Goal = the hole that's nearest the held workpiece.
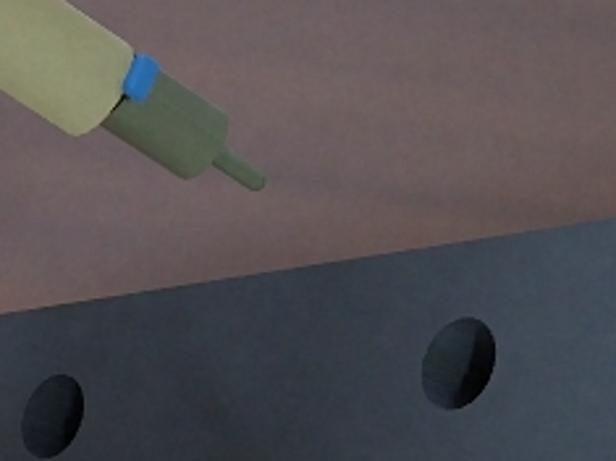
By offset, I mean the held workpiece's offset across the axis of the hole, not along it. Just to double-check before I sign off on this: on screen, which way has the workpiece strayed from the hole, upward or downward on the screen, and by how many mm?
Upward, 7.4 mm
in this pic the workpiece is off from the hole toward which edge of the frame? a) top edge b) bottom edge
a
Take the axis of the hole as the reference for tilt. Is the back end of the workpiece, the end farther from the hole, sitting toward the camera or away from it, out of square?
Away from it
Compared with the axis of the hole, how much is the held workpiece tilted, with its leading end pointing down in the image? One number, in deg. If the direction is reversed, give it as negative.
8
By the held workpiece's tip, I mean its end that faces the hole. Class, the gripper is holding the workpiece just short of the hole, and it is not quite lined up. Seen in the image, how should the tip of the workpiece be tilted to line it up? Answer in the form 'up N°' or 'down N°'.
up 8°
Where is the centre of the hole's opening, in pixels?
(458, 363)
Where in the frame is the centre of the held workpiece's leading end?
(263, 185)
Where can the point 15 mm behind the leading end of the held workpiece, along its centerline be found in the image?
(134, 99)
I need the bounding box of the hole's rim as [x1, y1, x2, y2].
[421, 317, 496, 410]
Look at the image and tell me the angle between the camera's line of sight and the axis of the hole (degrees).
45
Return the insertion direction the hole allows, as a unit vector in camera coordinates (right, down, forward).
[0.72, 0.25, 0.64]
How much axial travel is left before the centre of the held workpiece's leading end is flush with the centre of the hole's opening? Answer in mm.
28.1 mm
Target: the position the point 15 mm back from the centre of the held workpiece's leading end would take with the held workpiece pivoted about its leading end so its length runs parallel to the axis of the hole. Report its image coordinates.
(142, 131)
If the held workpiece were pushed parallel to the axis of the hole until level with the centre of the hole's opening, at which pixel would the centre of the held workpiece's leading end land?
(475, 280)
